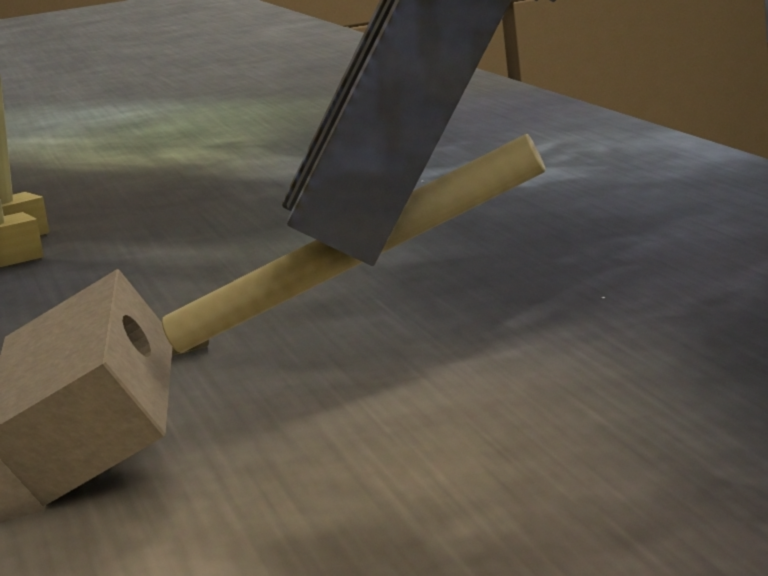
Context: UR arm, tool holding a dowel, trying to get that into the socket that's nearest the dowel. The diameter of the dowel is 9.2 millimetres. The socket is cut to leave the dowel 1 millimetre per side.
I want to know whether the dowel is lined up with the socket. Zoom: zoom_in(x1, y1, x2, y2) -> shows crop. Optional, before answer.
zoom_in(90, 250, 350, 510)
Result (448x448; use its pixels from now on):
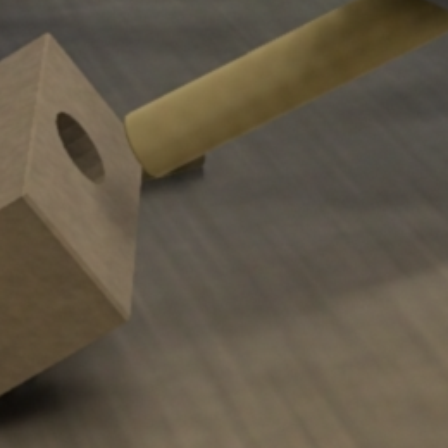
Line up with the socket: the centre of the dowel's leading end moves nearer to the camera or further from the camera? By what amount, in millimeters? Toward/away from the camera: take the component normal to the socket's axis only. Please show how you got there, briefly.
Leading end at (141, 146), socket at (80, 148)
Gap along the axis ≈ 9.4 mm
Pushed straight in, it lands at (83, 180)
Its miss has a component of 14.6 px nearer to the camera
Scale that way ≈ 2.51 px/mm
Offset = 14.6 / 2.51 = 5.8 mm
So: 5.8 mm further
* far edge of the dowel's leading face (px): (150, 140)
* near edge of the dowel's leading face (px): (131, 152)
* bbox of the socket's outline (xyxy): [55, 111, 105, 184]
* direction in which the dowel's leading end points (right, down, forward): [-0.88, 0.43, 0.19]
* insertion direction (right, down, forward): [-0.85, 0.49, 0.20]
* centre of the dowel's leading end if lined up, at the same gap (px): (137, 114)
